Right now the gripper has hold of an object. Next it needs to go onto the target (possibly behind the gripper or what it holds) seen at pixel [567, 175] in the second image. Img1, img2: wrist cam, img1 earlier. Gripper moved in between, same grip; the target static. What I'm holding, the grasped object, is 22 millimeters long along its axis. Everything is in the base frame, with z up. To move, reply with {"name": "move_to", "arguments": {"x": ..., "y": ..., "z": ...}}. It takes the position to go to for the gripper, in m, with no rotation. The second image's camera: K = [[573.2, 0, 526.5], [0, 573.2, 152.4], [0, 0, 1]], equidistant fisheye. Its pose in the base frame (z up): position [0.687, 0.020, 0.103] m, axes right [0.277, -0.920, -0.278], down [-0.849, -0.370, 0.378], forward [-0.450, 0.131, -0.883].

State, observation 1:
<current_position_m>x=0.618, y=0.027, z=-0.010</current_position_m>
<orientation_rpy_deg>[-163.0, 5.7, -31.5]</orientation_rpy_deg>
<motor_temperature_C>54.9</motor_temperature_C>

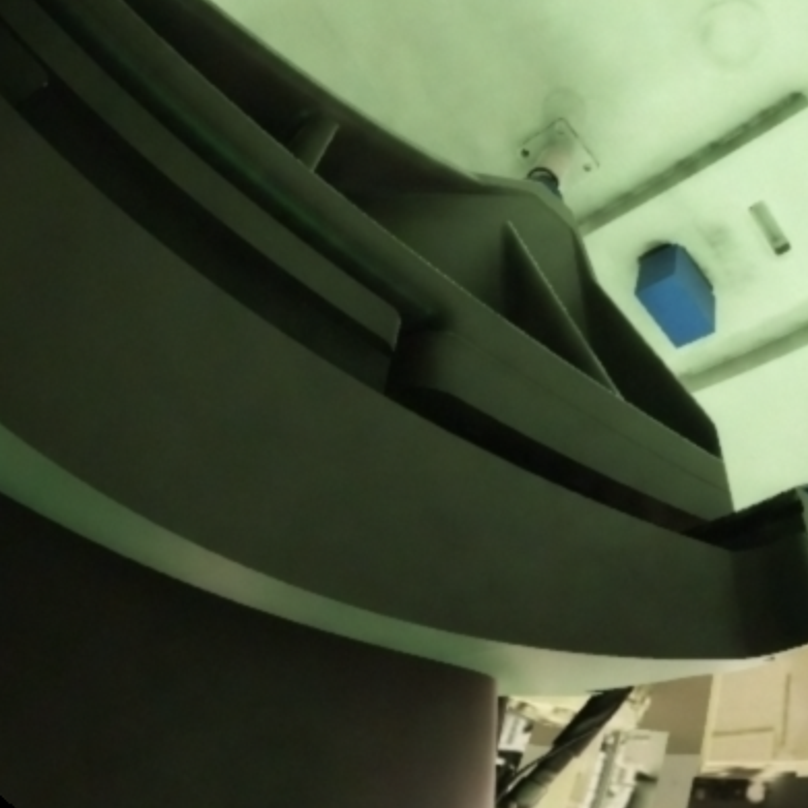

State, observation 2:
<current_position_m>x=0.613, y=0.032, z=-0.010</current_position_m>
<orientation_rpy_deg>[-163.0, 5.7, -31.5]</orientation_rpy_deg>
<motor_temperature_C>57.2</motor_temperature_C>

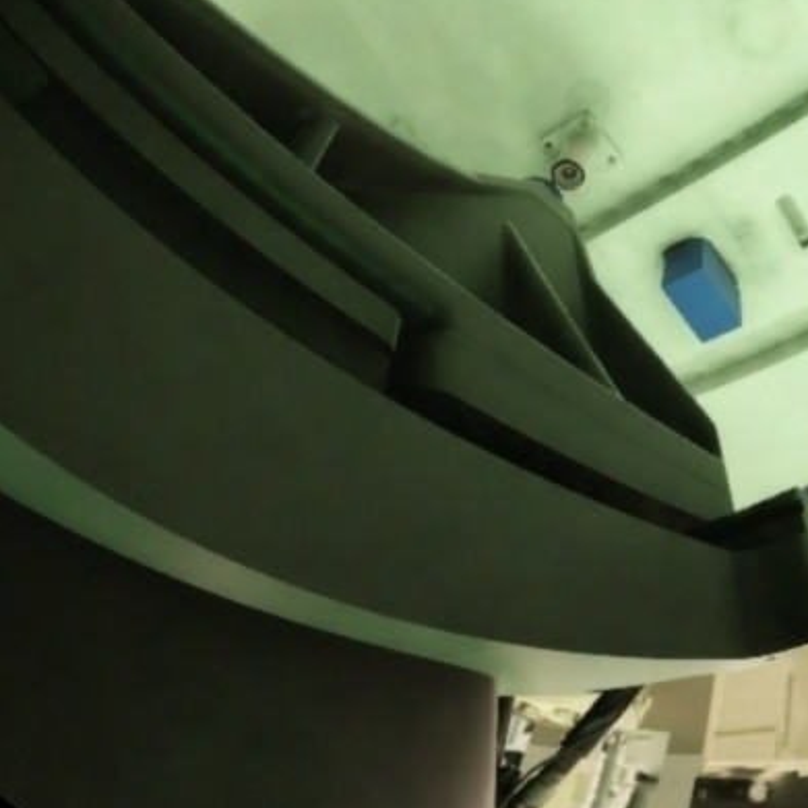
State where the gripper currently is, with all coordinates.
x=0.613, y=0.032, z=-0.010

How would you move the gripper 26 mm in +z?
{"name": "move_to", "arguments": {"x": 0.613, "y": 0.032, "z": 0.016}}

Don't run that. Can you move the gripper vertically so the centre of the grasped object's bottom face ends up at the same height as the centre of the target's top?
{"name": "move_to", "arguments": {"x": 0.613, "y": 0.032, "z": -0.013}}

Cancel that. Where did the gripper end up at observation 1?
x=0.618, y=0.027, z=-0.010
